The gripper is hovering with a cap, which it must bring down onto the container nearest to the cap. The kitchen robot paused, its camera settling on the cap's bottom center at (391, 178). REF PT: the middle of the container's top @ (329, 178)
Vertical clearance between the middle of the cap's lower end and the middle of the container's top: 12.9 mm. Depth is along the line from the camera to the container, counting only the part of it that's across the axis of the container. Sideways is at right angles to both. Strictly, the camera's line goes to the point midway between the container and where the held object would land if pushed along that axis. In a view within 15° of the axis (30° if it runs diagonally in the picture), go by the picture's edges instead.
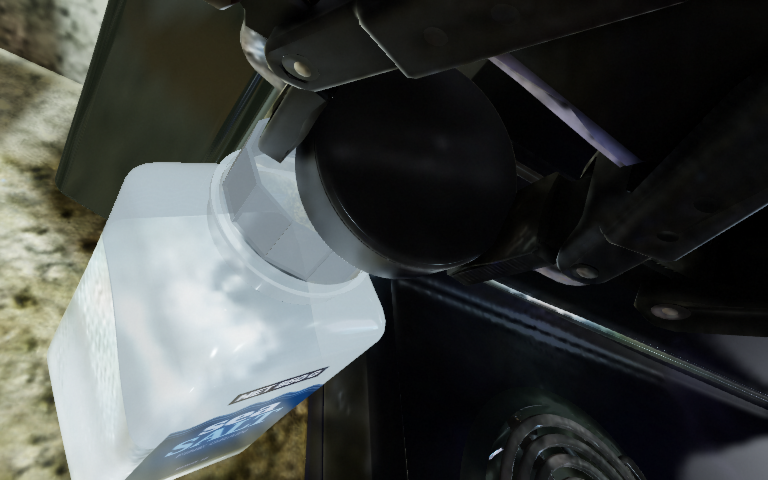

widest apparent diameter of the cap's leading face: 205 px
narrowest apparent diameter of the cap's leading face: 171 px
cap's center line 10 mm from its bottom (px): (409, 165)
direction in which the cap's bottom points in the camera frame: [-0.43, 0.22, 0.88]
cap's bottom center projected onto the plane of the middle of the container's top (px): (365, 206)

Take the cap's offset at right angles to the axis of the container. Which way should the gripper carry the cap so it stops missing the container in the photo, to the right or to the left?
It should carry it to the left.

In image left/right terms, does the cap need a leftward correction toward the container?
Yes

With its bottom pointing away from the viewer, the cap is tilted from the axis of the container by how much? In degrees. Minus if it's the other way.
27

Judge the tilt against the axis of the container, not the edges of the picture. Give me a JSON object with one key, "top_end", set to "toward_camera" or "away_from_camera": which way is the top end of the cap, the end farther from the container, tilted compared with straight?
{"top_end": "toward_camera"}
